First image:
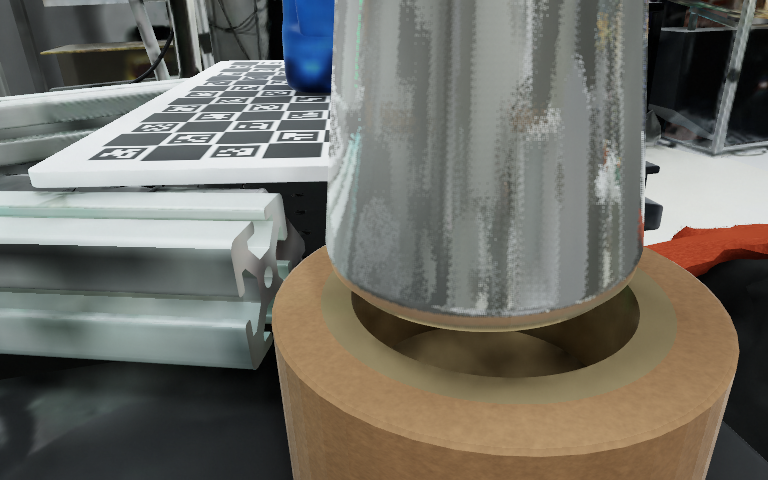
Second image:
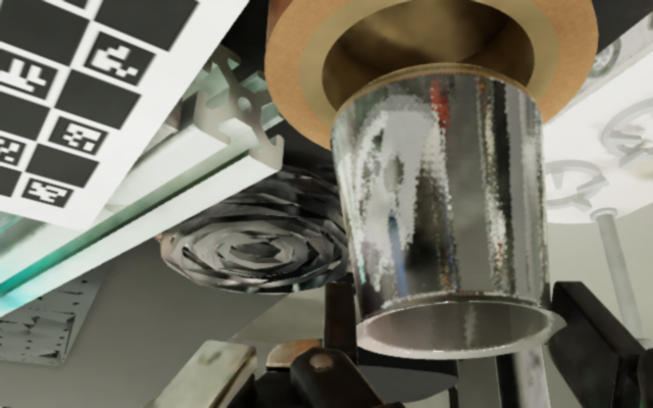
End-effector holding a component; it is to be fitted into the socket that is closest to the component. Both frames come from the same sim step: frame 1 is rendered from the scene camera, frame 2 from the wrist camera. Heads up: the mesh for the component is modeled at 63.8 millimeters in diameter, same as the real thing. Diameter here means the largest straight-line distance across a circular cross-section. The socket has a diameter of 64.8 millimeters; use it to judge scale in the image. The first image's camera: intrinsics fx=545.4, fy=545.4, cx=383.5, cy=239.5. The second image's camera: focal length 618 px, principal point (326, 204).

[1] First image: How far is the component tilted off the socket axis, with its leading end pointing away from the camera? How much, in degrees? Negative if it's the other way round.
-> 1
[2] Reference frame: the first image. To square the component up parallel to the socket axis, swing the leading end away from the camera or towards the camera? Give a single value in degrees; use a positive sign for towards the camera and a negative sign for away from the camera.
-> 1
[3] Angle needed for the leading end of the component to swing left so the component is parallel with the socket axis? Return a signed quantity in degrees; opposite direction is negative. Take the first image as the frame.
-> 1
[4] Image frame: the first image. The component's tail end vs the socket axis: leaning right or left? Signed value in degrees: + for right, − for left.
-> -1
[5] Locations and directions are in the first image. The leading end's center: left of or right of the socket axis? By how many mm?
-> 3.1 mm left
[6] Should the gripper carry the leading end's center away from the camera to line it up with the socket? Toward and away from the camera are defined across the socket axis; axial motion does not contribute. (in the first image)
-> Yes
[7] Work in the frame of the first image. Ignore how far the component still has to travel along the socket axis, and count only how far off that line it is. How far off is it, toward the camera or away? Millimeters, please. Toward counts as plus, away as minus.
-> +6.6 mm
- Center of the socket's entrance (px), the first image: (488, 288)
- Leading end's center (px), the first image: (476, 258)
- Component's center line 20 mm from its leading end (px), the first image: (477, 169)
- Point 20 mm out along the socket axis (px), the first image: (492, 208)
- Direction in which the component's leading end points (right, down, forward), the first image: [0.06, 0.90, 0.43]
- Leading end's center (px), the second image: (432, 120)
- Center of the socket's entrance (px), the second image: (426, 78)
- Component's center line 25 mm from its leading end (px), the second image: (438, 190)
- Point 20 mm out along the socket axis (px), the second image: (430, 130)
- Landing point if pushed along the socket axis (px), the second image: (429, 93)
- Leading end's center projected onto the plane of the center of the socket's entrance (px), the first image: (474, 302)
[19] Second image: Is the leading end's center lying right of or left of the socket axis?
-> Right
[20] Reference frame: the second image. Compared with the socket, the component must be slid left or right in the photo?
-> Left
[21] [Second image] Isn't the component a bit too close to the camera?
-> No
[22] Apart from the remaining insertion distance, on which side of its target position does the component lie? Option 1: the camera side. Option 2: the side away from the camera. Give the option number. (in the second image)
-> 2
